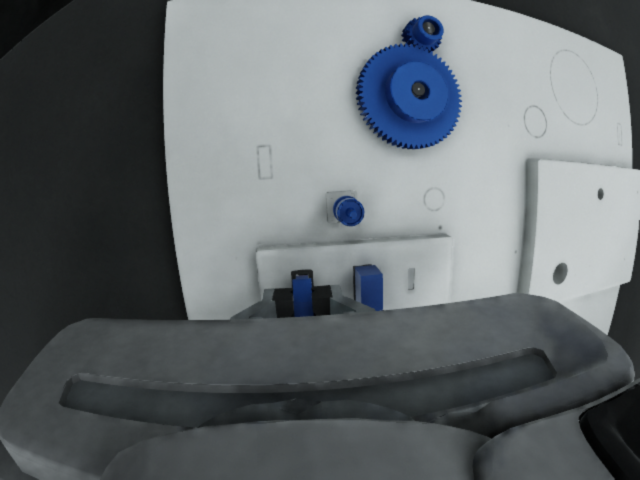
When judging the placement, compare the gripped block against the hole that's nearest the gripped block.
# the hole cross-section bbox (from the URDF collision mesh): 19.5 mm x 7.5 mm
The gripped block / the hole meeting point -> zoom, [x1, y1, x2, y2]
[250, 230, 350, 330]
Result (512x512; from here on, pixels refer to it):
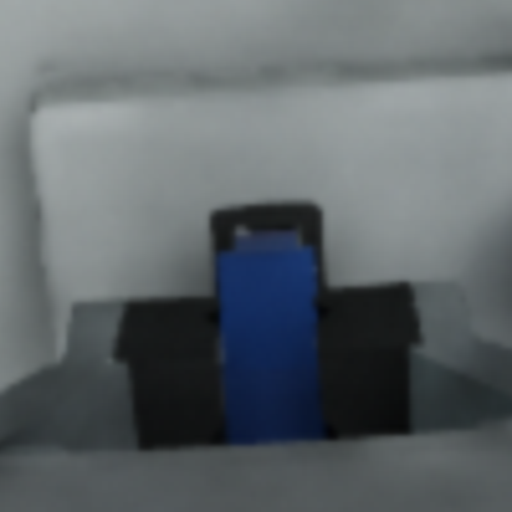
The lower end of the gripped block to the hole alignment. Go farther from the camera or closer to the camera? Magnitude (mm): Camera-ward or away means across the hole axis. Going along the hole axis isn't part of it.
2 mm farther
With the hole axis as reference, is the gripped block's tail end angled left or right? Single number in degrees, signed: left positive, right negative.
1
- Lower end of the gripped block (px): (271, 312)
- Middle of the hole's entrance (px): (272, 308)
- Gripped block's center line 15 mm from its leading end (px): (273, 367)
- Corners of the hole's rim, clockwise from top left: (232, 228), (300, 223), (311, 385), (245, 390)
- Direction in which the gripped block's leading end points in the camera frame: [-0.06, -0.21, 0.97]
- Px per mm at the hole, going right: 9.0
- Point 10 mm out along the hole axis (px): (274, 342)
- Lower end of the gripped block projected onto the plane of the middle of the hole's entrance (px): (270, 294)
